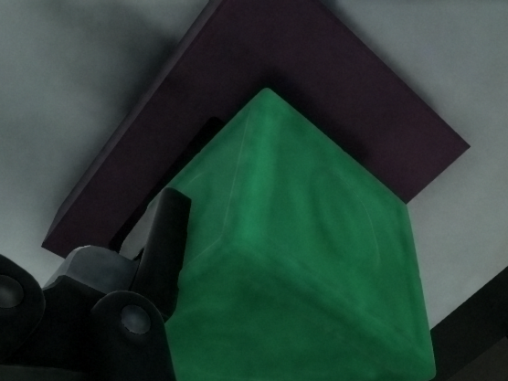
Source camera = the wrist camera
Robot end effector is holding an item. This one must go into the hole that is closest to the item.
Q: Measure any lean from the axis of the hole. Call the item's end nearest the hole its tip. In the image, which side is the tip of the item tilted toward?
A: Right
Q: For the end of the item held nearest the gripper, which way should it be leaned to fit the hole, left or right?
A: right
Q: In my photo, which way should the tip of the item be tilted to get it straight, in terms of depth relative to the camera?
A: Away from the camera
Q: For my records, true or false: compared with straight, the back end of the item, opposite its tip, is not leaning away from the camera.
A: False
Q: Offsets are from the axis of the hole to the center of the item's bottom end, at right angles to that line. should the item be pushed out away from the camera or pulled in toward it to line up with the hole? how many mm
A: pushed out away from the camera, 16 mm
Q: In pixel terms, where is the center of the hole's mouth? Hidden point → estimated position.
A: (229, 231)
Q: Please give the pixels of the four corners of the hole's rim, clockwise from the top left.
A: (213, 113), (352, 215), (241, 319), (105, 246)
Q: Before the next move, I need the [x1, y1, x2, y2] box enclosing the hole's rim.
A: [105, 113, 352, 319]
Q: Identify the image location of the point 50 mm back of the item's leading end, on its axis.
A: (256, 355)
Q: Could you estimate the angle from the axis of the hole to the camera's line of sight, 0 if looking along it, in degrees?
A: 35.0°
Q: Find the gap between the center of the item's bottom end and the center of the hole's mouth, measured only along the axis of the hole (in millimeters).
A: 12 mm
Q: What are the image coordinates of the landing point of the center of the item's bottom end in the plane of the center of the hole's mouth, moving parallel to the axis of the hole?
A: (269, 183)
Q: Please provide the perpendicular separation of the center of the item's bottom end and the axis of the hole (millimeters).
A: 22 mm
